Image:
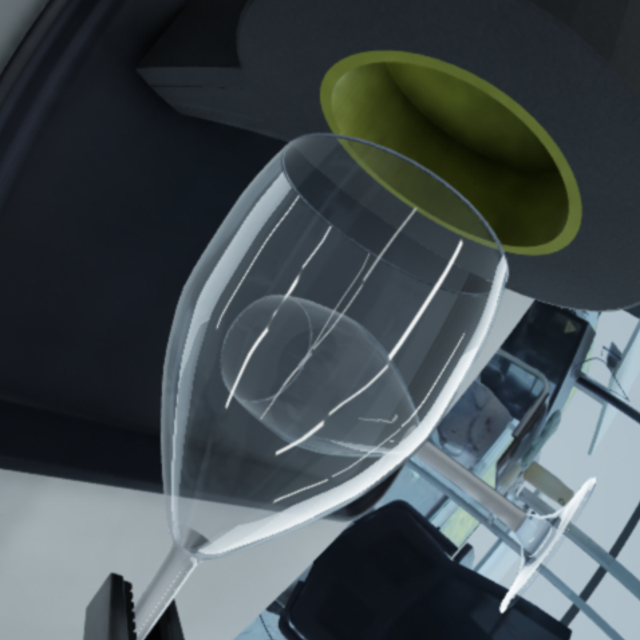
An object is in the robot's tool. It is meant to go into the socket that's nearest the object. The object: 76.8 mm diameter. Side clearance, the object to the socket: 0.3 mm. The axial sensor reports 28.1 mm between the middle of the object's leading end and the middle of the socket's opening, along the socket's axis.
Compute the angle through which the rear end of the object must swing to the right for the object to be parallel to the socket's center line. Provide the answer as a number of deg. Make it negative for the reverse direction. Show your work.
Leading end at (393, 218)
50 mm back along its center line: (304, 363)
If it were straight, that would be at (302, 361)
The difference has a component of 2.6 px to the right
At about 3.71 px/mm, that's 2.6 / 3.71 = 0.7 mm
Its rear end leans asin(0.7 / 50) = 1° that way, so its leading end points to the left
Final answer: -1
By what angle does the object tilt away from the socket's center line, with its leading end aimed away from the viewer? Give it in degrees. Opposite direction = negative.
0
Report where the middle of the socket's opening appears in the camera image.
(446, 162)
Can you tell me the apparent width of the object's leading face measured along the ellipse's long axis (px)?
259 px
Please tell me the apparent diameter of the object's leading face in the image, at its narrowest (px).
101 px
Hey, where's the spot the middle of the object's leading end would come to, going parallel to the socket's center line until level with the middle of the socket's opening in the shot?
(433, 151)
